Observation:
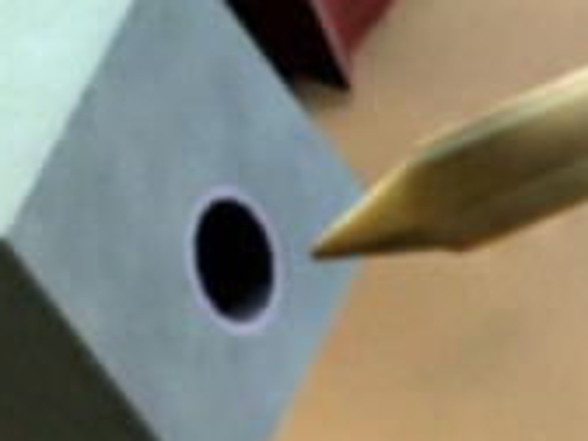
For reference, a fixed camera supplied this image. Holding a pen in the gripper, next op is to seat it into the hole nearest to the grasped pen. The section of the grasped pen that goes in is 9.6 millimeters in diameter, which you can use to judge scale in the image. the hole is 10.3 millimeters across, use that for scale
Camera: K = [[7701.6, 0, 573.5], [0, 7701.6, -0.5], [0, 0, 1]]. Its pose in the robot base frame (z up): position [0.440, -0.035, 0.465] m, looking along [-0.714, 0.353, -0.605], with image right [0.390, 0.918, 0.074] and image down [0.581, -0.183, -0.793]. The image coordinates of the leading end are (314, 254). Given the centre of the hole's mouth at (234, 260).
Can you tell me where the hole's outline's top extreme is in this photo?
(221, 197)

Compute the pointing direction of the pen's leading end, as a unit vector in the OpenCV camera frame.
[-0.79, 0.35, 0.50]

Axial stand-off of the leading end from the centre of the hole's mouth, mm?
15 mm

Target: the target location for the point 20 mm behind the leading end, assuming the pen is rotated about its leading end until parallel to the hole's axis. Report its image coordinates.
(517, 211)

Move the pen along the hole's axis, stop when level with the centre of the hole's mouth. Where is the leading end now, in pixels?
(165, 285)

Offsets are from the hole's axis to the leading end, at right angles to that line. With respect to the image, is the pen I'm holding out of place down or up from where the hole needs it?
down

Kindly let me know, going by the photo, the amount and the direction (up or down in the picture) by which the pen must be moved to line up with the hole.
Up, 1 mm

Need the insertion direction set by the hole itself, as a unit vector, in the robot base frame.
[-0.61, -0.57, -0.55]

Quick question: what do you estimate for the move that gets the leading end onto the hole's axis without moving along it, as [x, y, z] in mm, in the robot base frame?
[-4.5, 7.8, -3.0]

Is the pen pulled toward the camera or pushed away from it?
pulled

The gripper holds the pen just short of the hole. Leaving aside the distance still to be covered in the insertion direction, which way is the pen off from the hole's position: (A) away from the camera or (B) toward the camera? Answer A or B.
B

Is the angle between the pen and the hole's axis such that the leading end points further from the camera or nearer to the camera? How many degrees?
Nearer, 4°

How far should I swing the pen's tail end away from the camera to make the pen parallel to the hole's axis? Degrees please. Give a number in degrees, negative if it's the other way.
-4

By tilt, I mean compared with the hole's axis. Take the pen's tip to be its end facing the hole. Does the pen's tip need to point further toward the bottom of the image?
No

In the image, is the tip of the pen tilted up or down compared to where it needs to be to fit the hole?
down
